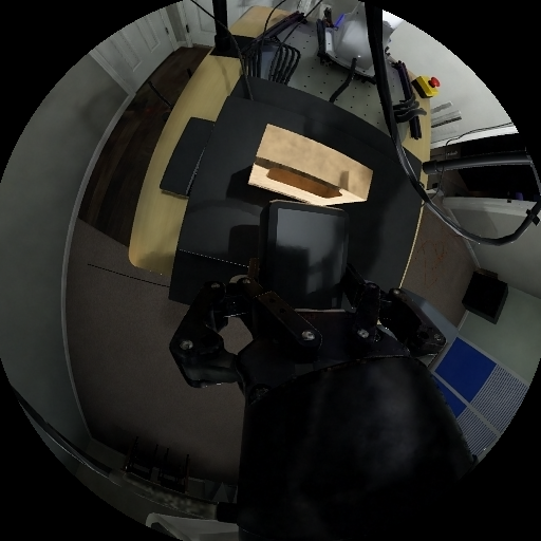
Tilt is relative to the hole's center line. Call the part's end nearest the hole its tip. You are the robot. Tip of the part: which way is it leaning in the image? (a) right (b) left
b

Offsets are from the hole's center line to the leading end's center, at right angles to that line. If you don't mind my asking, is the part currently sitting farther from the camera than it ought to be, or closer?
closer

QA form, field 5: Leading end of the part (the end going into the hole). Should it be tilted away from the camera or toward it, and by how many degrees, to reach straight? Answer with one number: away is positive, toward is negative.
-3°

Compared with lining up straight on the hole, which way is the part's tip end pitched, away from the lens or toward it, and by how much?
Away from the lens, 3°

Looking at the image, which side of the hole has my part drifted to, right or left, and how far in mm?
Right, 7 mm
